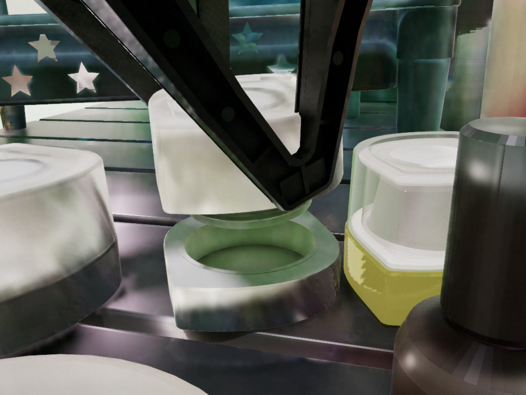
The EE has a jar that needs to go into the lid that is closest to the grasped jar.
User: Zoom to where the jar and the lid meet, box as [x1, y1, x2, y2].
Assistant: [150, 110, 370, 330]
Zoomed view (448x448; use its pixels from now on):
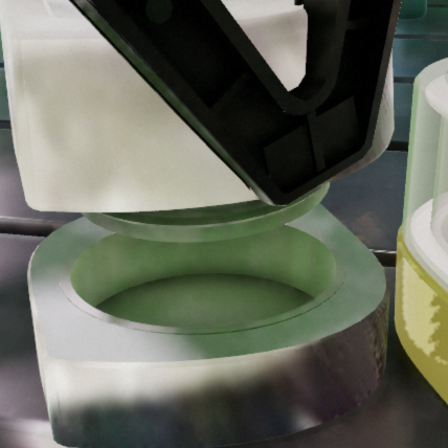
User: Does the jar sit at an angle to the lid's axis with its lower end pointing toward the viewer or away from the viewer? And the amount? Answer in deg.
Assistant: away, 5°
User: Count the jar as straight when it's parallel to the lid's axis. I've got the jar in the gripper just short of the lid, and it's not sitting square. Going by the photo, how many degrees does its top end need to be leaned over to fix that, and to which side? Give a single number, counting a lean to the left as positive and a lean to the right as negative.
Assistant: -2°
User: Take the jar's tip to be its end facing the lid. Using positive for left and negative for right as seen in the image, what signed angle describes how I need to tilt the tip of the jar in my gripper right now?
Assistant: 2°
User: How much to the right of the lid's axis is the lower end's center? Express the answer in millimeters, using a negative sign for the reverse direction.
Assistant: 0.2
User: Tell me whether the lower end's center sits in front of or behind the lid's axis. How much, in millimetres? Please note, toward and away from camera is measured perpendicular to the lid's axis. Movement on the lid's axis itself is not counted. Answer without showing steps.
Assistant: in front, 0.3 mm
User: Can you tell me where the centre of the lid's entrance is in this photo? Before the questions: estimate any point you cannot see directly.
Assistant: x=203, y=263
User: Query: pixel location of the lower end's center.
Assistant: x=201, y=181
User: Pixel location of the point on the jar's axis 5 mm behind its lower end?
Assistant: x=199, y=148
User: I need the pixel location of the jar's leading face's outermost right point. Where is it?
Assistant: x=329, y=172
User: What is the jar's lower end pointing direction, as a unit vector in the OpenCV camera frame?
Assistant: [0.05, 0.91, 0.42]
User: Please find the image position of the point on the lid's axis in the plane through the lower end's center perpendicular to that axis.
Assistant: x=200, y=180
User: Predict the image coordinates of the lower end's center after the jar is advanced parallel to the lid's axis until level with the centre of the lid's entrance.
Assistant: x=204, y=263
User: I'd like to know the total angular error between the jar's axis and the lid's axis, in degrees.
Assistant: 5°
